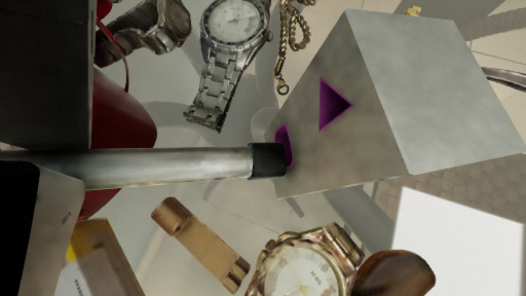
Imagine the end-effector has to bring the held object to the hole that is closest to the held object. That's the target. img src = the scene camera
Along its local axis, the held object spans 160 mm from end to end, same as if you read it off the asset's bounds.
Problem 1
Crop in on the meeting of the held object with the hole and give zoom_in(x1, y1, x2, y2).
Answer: zoom_in(150, 80, 320, 250)
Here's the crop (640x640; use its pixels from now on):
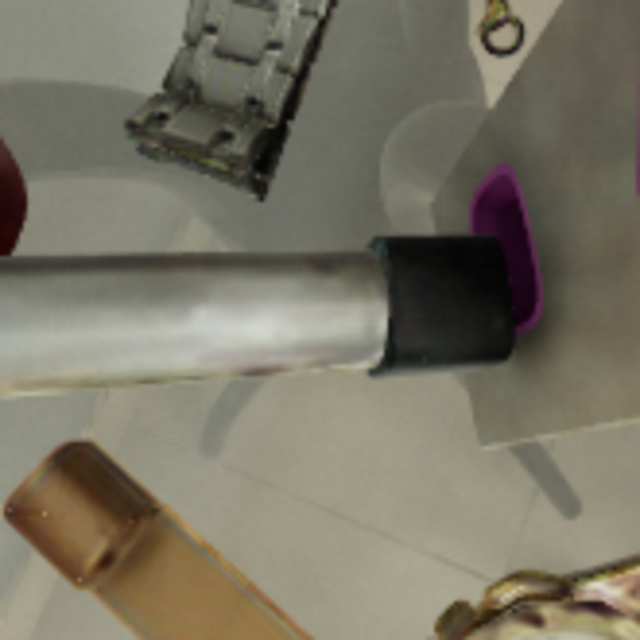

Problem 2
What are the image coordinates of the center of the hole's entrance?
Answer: [502, 254]

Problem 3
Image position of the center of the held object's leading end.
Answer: [491, 302]

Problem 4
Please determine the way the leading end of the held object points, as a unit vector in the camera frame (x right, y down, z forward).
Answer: [0.93, -0.02, 0.36]

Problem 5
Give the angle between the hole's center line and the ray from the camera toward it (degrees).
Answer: 67.7°

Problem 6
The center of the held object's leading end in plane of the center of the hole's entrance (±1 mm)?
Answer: yes

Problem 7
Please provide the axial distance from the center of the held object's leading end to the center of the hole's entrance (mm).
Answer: 0 mm

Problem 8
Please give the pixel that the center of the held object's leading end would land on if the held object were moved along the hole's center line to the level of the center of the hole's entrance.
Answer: [495, 302]

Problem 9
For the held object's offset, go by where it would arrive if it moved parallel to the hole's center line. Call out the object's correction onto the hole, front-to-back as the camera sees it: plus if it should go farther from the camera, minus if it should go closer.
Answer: -4 mm

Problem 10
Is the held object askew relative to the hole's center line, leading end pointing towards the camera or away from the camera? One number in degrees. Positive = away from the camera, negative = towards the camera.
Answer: 5.1

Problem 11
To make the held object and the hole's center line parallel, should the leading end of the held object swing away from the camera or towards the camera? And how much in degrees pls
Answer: towards, 5.1°

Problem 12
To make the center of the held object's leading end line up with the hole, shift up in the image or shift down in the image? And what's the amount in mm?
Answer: up, 5 mm

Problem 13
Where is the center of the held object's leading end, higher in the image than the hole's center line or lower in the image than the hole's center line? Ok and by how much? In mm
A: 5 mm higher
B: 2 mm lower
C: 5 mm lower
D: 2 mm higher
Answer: C

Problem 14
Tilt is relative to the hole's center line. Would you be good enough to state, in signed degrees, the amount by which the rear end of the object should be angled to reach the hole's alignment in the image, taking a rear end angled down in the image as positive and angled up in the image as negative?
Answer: +4.8°

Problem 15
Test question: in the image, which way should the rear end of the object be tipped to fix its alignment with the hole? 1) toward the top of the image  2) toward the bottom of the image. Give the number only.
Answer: 2

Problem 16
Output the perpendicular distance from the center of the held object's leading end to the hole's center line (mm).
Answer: 6 mm
